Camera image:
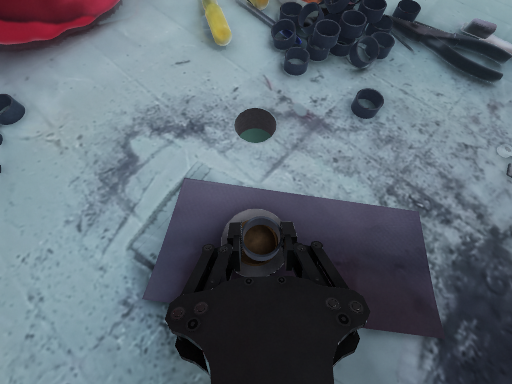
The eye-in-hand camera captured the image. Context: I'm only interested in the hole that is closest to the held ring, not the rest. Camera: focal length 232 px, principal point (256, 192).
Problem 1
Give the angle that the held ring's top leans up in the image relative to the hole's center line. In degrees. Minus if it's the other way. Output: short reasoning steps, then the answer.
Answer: Bottom at (260, 241)
10 mm back along its center line: (261, 237)
If it were straight, that would be at (261, 238)
The difference has a component of 1.5 px up in the image
At about 1.39 px/mm, that's 1.5 / 1.39 = 1.1 mm
Its top leans asin(1.1 / 10) = 6° that way, so its bottom points down in the image
Answer: 6
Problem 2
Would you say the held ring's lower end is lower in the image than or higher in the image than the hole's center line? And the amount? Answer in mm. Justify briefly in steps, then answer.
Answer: Bottom at (260, 241), hole at (255, 241)
Gap along the axis ≈ 3.9 mm
Pushed straight in, it lands at (260, 241)
Its miss has a component of 0.3 px down in the image
Scale that way ≈ 1.3 px/mm
Offset = 0.3 / 1.3 = 0.2 mm
Answer: lower, 0.2 mm
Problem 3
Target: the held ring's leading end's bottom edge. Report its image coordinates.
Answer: (261, 261)
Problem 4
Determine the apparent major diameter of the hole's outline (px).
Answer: 43 px
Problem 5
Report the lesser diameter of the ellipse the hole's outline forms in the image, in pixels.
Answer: 42 px
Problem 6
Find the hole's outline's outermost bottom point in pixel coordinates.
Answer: (255, 263)
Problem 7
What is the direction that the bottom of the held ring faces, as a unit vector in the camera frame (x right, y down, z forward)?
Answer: [-0.01, 0.46, 0.89]
